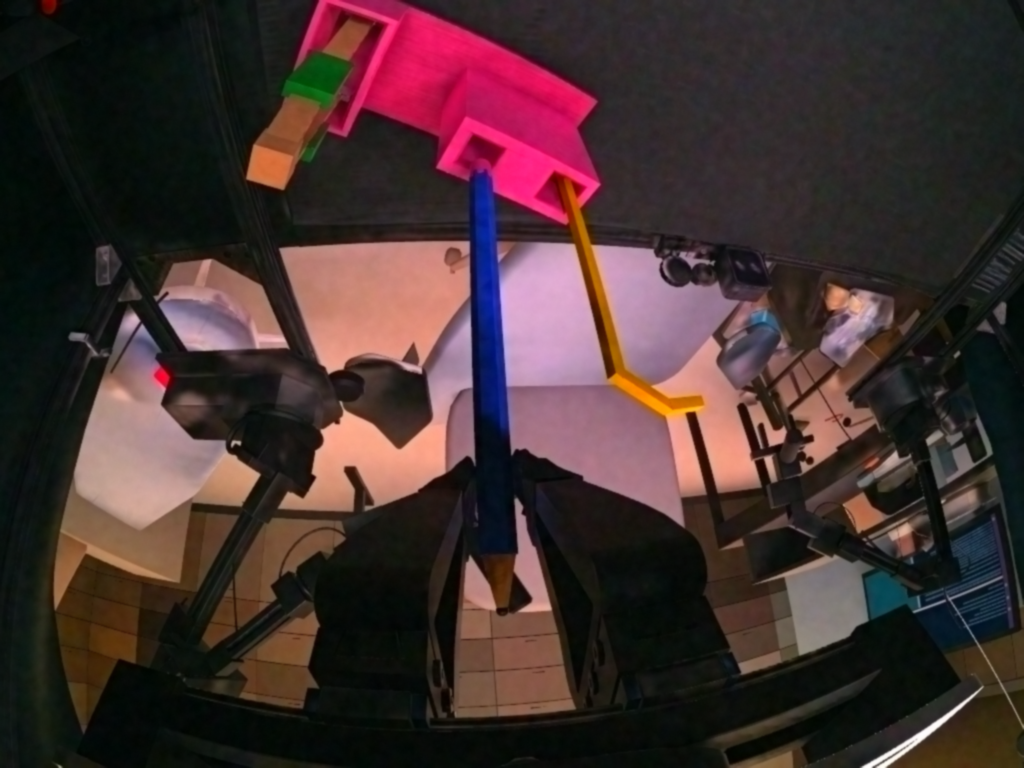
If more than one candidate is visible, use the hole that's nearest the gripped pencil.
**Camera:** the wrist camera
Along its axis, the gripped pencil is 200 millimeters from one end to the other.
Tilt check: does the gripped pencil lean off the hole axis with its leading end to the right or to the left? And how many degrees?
0°
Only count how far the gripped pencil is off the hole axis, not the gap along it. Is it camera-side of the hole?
No.
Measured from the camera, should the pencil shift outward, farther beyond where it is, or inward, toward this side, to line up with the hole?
Inward
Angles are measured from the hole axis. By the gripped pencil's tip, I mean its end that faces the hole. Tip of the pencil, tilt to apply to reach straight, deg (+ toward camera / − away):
-4°
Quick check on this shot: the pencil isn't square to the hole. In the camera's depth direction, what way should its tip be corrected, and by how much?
Away from the camera, 4°
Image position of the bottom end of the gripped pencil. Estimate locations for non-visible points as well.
(480, 165)
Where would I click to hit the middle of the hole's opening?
(479, 155)
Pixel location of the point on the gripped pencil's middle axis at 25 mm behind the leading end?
(481, 194)
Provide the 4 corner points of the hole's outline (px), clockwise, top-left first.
(471, 132), (505, 148), (487, 176), (453, 162)
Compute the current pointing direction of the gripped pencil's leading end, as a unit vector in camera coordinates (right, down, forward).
[-0.07, -0.88, 0.48]
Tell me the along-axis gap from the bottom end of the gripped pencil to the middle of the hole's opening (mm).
7.8
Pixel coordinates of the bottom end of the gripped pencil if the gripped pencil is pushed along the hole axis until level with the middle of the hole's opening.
(480, 158)
